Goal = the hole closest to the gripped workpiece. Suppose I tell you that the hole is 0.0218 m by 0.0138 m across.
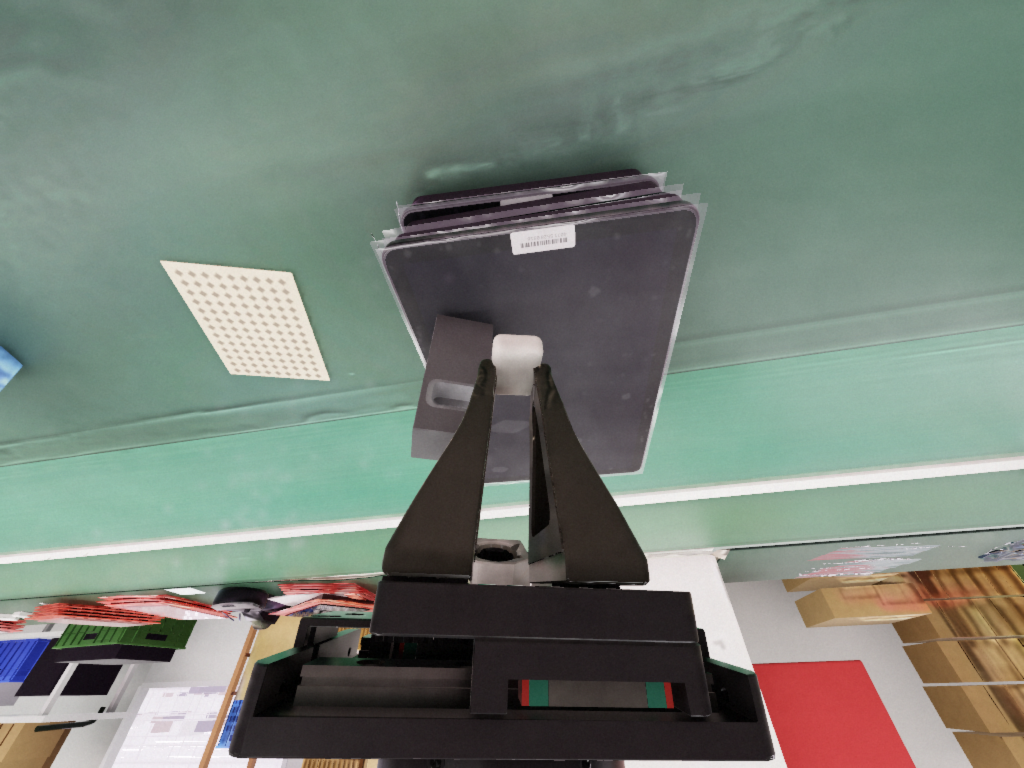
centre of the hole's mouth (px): (455, 395)
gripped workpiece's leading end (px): (511, 388)
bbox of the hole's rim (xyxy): [431, 382, 478, 409]
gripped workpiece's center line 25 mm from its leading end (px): (518, 342)
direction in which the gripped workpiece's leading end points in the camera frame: [-0.10, 0.66, 0.75]
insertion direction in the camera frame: [-0.23, 0.63, 0.74]
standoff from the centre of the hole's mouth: 0.0275 m
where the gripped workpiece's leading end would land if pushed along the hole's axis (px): (497, 425)

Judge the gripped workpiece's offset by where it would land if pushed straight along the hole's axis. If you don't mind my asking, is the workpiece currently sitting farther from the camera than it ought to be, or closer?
closer

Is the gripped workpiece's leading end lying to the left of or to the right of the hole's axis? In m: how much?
right, 0.0230 m

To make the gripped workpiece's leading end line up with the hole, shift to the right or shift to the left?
left

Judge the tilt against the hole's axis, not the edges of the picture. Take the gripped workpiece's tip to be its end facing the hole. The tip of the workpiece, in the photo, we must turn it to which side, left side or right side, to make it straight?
left

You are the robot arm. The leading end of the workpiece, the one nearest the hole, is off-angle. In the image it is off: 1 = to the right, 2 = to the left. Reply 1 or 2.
1

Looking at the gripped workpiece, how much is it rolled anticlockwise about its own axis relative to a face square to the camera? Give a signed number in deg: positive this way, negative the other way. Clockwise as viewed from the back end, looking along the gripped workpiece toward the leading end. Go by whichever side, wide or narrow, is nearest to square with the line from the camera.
8.5

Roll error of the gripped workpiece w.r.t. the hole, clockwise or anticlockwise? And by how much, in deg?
anticlockwise, 2.1°
